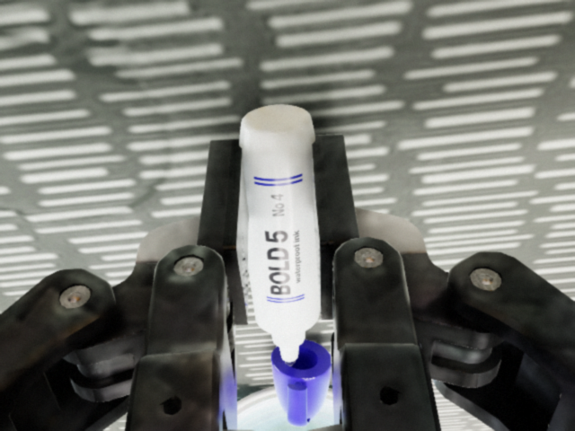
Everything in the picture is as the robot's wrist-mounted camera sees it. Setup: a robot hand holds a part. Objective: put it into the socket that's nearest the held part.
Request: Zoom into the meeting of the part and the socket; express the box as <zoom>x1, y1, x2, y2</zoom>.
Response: <zoom>230, 320, 330, 420</zoom>
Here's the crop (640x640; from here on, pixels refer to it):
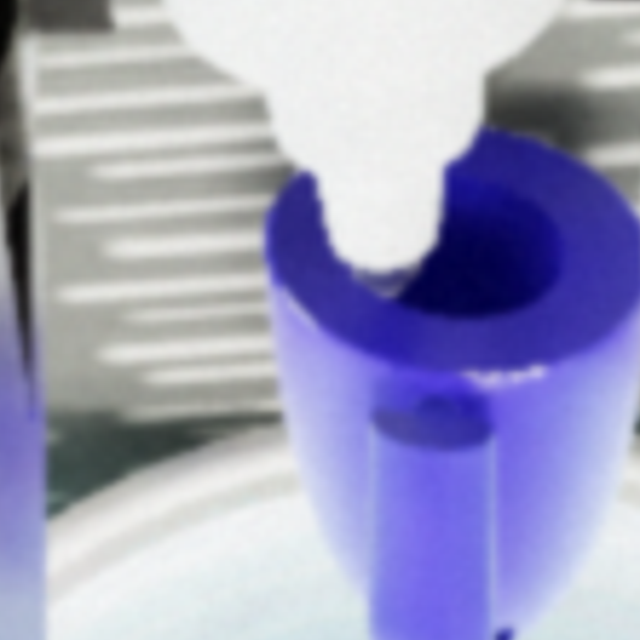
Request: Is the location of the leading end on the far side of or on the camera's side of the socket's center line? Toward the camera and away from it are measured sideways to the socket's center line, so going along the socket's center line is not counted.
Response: camera's side
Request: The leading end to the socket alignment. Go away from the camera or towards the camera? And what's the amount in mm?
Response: away, 2.9 mm
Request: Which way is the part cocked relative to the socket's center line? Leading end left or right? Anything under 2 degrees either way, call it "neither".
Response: neither
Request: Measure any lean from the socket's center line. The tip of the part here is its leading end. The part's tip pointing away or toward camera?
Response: away
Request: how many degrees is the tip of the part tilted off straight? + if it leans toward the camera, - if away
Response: -2°
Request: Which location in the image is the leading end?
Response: [387, 290]
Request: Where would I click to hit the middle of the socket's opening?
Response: [457, 248]
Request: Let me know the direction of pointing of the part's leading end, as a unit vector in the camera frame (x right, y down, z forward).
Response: [0.03, 0.61, 0.79]
